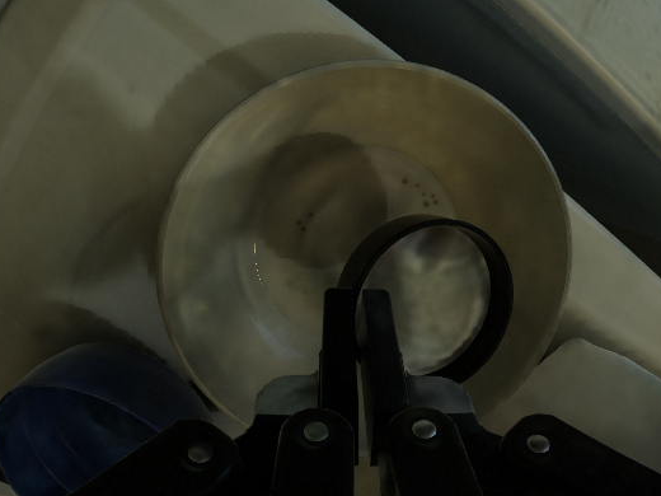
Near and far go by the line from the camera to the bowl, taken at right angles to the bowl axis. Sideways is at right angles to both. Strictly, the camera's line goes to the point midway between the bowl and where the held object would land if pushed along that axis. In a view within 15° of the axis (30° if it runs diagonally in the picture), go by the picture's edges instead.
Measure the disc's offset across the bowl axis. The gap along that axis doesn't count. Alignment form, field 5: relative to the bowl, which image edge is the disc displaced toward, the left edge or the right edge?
Right edge
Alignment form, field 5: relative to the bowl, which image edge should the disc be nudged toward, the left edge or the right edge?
Left edge
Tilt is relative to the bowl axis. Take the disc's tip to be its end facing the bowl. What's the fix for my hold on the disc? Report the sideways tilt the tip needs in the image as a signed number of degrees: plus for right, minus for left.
12.4°
